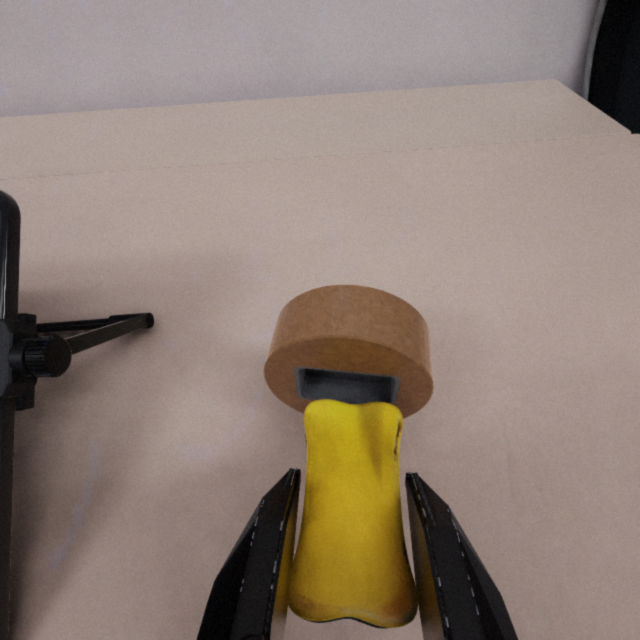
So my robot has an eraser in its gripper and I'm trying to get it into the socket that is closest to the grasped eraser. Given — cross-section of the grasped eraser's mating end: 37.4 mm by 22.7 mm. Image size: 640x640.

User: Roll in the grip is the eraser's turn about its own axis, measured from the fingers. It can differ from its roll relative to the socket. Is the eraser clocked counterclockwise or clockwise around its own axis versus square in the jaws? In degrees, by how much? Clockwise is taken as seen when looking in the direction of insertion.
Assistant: clockwise, 1°

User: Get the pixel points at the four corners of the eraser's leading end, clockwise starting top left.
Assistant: (311, 395), (395, 399), (388, 424), (313, 420)

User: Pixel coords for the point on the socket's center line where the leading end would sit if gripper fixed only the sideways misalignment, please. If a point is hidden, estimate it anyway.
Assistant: (343, 406)

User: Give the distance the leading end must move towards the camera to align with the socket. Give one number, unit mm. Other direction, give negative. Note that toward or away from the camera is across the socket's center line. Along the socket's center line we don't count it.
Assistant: 3.1

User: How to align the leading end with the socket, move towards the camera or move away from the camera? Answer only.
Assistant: towards

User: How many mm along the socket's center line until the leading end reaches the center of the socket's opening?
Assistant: 8.0 mm

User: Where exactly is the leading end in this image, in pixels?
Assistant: (351, 410)

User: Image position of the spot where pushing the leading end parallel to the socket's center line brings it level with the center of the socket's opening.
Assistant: (353, 393)

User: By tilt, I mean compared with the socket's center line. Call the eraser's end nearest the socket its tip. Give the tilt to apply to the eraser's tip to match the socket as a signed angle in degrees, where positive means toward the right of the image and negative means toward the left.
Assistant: +4°

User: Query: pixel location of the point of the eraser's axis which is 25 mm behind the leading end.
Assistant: (351, 475)

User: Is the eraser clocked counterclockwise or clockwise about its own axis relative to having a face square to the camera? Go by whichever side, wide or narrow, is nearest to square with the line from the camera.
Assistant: clockwise

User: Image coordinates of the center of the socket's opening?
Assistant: (345, 388)

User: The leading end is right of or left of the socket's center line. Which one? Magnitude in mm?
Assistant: right, 3.3 mm

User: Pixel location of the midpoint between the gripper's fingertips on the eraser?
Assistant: (350, 473)

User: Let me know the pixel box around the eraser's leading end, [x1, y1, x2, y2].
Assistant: [311, 395, 395, 424]

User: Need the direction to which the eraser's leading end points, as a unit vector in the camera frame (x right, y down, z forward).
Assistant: [0.06, -0.77, 0.63]
